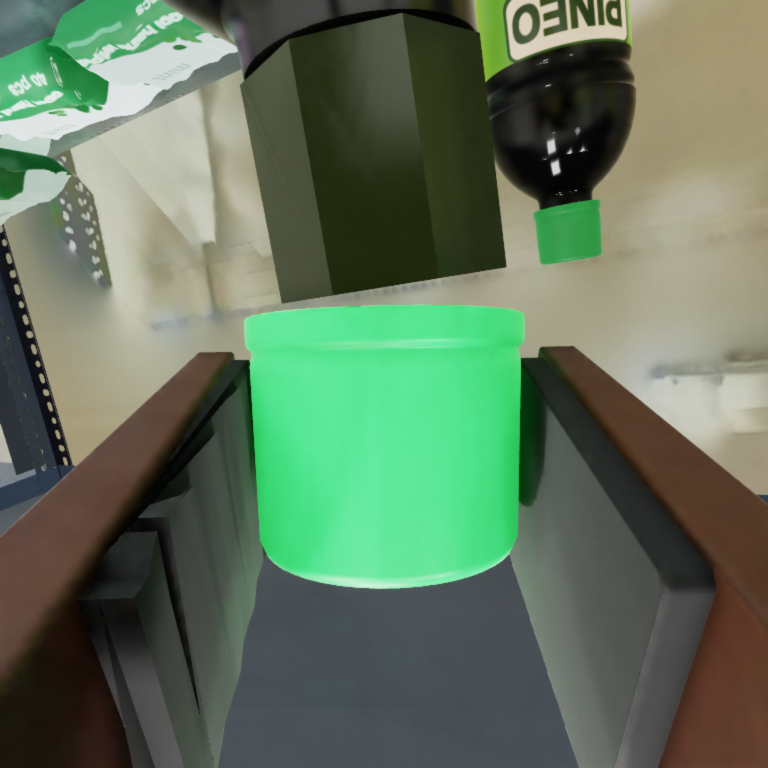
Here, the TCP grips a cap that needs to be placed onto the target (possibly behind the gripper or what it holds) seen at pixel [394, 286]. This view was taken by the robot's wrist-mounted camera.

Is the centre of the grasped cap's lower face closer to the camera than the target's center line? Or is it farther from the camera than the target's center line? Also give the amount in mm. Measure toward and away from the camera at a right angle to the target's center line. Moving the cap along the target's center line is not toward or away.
Unclear from this view: probably between 7 mm closer and 22 mm farther. I'd look again from closer, or from another side.
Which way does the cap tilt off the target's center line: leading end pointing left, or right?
Right
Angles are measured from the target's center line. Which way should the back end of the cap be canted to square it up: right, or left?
It should be canted right.
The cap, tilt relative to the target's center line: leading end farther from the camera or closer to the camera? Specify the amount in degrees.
Farther, 8°
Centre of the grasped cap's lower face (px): (384, 317)
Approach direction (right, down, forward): [-0.16, -0.97, -0.18]
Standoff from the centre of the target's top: 3 mm
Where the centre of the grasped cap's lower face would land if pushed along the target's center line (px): (379, 288)
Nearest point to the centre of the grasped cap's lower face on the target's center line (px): (399, 315)
